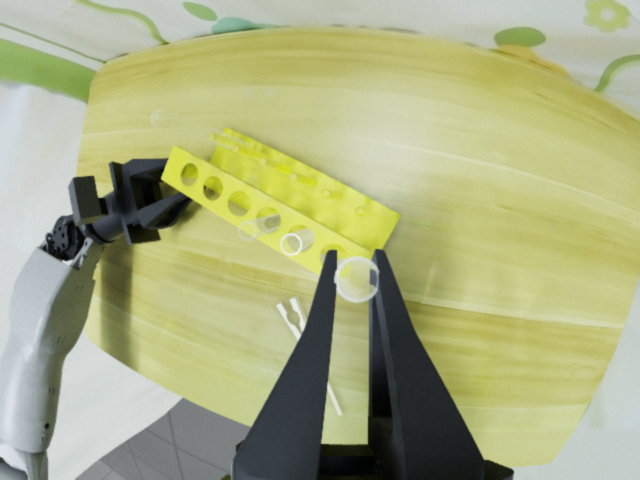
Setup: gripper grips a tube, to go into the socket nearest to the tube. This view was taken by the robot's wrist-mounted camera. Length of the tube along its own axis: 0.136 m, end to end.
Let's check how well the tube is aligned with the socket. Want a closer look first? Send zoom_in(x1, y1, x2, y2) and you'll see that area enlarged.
zoom_in(310, 230, 410, 330)
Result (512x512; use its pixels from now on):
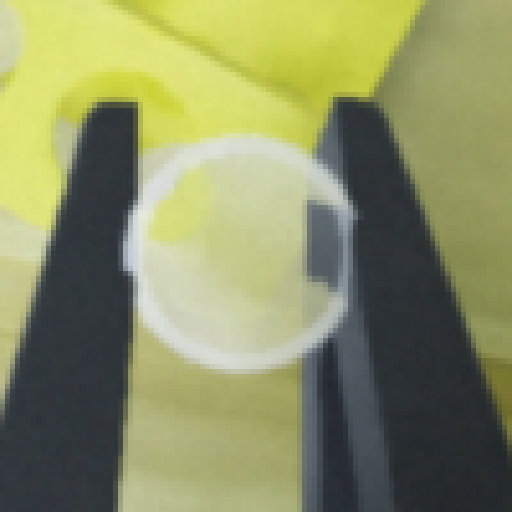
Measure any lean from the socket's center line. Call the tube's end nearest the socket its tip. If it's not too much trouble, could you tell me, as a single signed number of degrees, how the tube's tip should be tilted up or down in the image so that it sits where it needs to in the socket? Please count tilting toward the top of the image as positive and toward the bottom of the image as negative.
+11°
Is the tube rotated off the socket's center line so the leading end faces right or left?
Left
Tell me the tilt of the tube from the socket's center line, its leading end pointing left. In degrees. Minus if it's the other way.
10
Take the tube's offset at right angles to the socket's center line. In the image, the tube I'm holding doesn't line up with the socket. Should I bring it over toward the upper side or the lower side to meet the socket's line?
upper
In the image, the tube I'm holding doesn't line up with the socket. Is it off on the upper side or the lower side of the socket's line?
lower
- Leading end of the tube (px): (164, 194)
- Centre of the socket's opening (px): (121, 142)
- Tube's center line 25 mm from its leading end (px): (171, 199)
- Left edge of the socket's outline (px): (50, 139)
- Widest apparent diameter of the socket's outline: 144 px
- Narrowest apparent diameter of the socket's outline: 139 px
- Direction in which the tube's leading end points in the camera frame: [0.04, 0.07, 1.00]
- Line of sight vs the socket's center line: 14°
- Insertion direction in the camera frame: [0.21, -0.12, 0.97]
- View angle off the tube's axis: 3°
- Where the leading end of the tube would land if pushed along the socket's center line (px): (171, 182)
